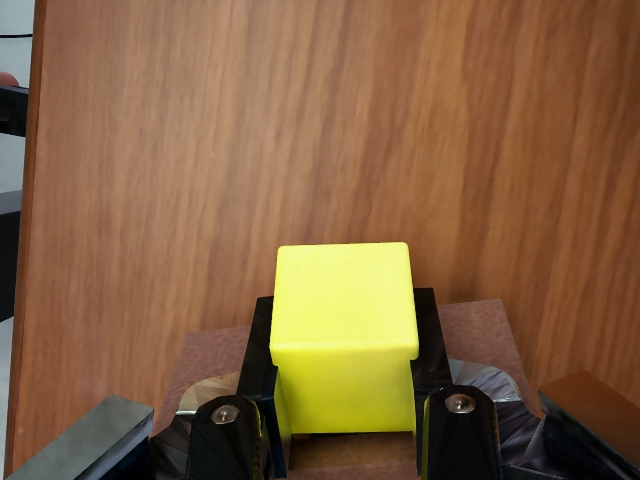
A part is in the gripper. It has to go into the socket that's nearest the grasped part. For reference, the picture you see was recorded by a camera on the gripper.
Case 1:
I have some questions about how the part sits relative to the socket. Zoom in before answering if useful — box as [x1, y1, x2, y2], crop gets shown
[210, 160, 530, 480]
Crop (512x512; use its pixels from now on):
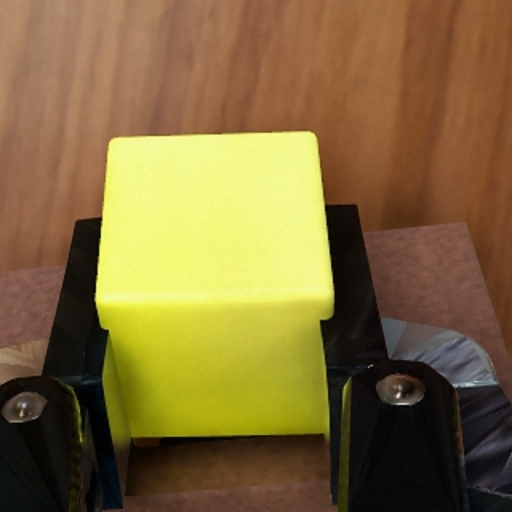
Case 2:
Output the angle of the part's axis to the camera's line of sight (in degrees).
37.8°
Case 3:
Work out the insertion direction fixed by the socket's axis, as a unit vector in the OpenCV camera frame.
[0.17, 0.85, 0.50]
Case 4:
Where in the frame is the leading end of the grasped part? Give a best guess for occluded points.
(224, 350)
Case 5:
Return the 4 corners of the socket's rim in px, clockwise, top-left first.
(145, 297), (337, 277), (357, 428), (129, 448)
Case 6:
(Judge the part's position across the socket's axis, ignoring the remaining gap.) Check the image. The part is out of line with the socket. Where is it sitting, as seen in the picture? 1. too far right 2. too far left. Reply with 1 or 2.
2
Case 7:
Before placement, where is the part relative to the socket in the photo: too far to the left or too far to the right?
It's too far to the left.
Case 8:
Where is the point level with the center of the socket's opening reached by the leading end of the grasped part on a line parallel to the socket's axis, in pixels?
(229, 375)
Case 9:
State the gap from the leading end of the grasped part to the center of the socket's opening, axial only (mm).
5 mm
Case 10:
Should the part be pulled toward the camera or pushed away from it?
pushed
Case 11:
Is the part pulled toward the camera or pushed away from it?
pulled
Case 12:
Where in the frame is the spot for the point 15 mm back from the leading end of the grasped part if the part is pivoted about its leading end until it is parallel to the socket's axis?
(208, 268)
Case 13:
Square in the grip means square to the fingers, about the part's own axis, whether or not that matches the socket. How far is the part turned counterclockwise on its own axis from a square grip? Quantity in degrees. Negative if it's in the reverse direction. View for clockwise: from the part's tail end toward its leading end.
-0.4
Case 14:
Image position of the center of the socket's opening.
(241, 356)
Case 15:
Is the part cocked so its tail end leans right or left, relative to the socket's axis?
right
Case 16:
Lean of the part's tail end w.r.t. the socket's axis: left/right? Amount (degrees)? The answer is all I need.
right, 5.0°
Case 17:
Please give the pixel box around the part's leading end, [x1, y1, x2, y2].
[118, 270, 332, 441]
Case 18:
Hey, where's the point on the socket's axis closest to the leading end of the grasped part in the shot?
(236, 331)
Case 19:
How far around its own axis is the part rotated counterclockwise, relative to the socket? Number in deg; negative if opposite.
0.0
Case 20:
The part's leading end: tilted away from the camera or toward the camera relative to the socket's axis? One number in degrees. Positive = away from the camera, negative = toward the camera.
10.6
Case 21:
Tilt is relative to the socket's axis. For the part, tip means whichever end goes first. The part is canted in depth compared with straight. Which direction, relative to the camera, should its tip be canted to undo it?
Toward the camera
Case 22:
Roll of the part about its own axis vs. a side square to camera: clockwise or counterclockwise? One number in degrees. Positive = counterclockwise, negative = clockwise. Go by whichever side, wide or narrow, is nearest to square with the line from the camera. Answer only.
-2.0
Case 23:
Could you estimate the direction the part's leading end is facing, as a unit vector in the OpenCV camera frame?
[0.06, 0.76, 0.65]
